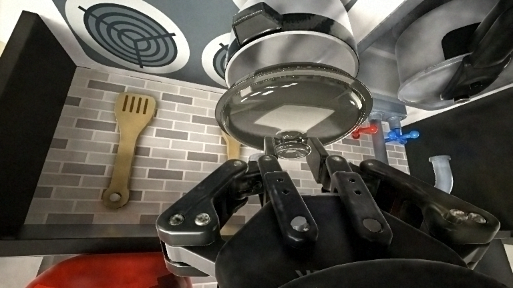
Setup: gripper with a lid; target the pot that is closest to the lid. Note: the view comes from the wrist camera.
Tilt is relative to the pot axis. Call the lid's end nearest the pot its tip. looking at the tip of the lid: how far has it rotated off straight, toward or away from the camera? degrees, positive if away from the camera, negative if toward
+5°
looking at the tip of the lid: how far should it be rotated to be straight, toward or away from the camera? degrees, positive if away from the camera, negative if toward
-5°
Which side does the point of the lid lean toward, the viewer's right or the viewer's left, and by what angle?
The viewer's left, 2°
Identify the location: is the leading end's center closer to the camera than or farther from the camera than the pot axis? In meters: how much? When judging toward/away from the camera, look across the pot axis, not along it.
Closer, 0.0160 m
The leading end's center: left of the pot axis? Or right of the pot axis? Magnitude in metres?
Left, 0.0004 m
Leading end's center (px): (289, 110)
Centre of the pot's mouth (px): (288, 82)
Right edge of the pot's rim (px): (353, 77)
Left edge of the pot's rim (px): (230, 87)
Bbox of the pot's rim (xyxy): [228, 34, 355, 109]
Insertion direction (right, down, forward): [0.02, -0.95, 0.30]
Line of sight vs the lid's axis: 59°
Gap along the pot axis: 0.0383 m
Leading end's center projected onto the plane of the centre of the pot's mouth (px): (288, 72)
